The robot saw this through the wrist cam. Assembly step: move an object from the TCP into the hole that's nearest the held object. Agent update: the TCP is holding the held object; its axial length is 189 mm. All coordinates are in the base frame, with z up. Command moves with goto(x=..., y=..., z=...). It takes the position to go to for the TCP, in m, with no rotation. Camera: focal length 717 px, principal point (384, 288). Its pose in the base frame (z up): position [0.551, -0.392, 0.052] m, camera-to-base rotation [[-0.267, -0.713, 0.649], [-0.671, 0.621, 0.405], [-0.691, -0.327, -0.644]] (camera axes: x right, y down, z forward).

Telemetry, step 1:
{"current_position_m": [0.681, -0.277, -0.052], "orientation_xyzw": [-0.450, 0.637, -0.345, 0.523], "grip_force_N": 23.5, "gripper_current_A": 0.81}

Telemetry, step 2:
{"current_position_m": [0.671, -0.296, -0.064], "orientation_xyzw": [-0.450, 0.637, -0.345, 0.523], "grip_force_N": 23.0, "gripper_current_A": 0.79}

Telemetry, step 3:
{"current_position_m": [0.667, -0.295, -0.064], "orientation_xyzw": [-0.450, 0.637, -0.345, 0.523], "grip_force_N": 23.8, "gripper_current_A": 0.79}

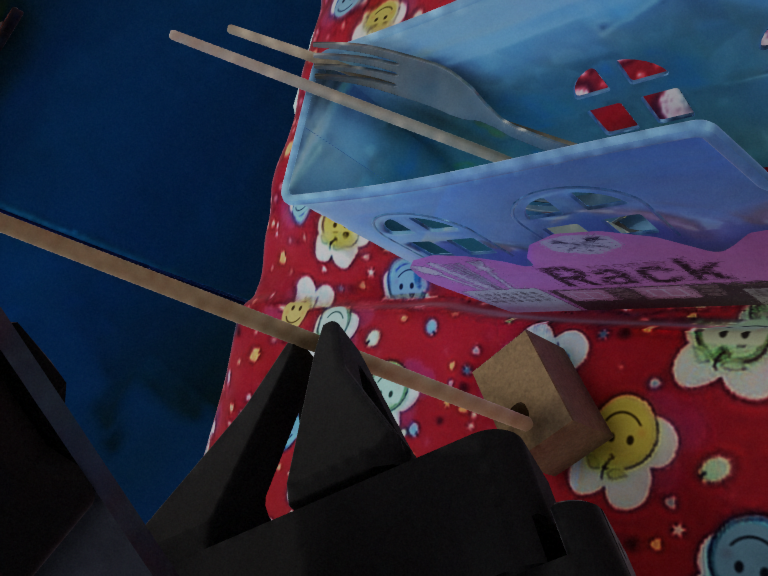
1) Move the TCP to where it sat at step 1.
goto(x=0.681, y=-0.277, z=-0.052)
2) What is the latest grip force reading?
23.8 N
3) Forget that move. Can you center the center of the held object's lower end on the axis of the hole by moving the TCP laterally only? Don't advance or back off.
goto(x=0.674, y=-0.292, z=-0.064)
